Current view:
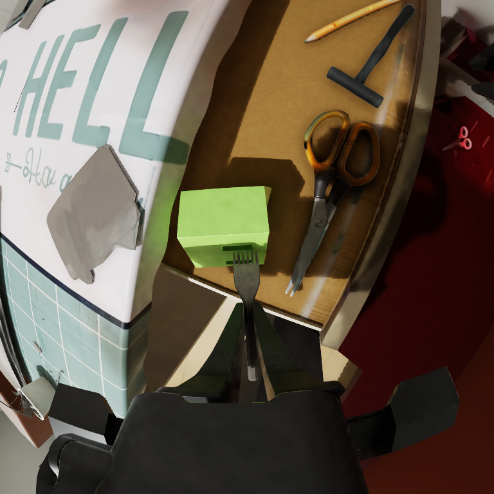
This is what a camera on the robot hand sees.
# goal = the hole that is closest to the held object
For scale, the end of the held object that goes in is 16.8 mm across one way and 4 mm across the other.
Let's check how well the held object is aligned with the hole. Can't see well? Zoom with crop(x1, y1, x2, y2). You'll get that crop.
crop(150, 220, 290, 360)
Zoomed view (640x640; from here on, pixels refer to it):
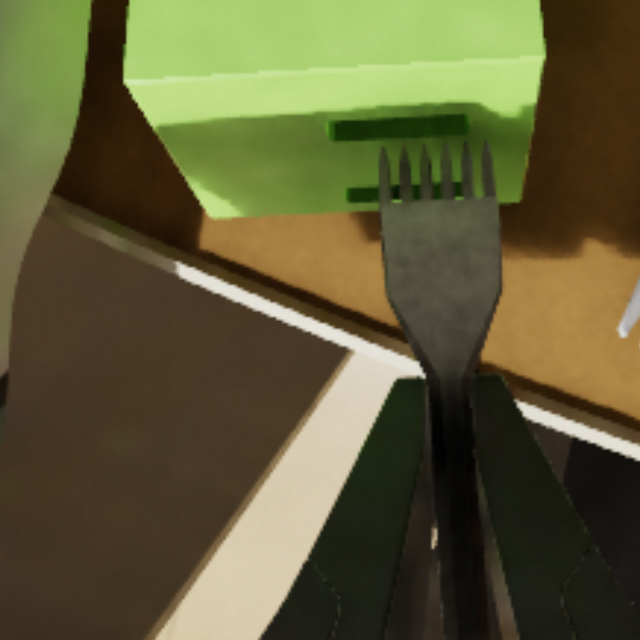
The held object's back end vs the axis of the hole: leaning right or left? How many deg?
1° right
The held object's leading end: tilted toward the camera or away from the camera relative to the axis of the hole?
Toward
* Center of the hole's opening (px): (398, 128)
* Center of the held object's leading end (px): (434, 143)
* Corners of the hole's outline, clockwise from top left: (323, 121), (470, 113), (469, 134), (329, 142)
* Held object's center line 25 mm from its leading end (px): (445, 320)
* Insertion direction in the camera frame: [-0.06, -0.92, 0.39]
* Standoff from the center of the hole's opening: 2.9 mm
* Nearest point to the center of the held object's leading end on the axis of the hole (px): (399, 147)
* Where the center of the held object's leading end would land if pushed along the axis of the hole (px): (433, 124)
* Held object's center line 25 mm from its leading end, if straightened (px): (444, 316)
